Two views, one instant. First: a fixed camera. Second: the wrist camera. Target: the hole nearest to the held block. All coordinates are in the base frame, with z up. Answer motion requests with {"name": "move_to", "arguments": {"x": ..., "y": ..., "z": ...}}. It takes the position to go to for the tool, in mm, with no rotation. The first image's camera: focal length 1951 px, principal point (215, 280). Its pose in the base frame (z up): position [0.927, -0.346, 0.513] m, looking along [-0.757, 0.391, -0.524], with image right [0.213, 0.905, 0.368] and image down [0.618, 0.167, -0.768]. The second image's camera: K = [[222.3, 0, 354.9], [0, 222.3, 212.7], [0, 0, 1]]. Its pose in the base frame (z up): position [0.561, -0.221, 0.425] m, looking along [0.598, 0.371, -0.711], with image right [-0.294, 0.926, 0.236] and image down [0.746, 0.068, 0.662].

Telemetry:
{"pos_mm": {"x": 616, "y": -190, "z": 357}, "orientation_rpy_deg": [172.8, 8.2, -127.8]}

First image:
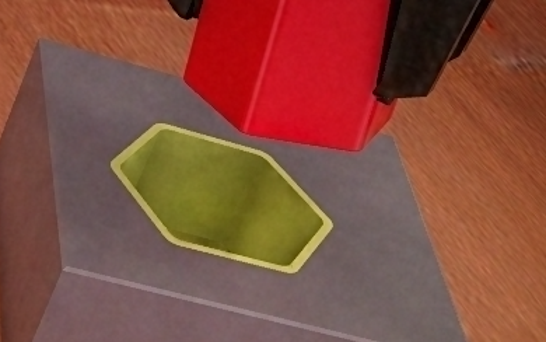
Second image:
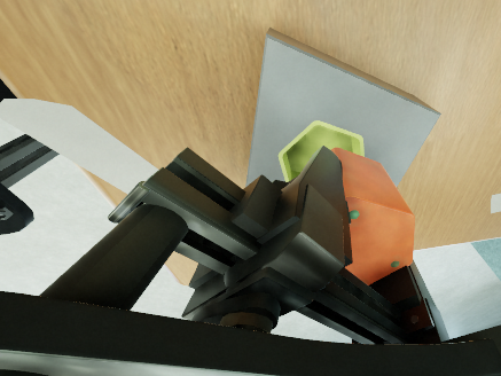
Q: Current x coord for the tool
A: 616
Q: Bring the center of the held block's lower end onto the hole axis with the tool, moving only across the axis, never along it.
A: {"name": "move_to", "arguments": {"x": 617, "y": -195, "z": 357}}
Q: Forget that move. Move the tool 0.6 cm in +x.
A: {"name": "move_to", "arguments": {"x": 622, "y": -190, "z": 357}}
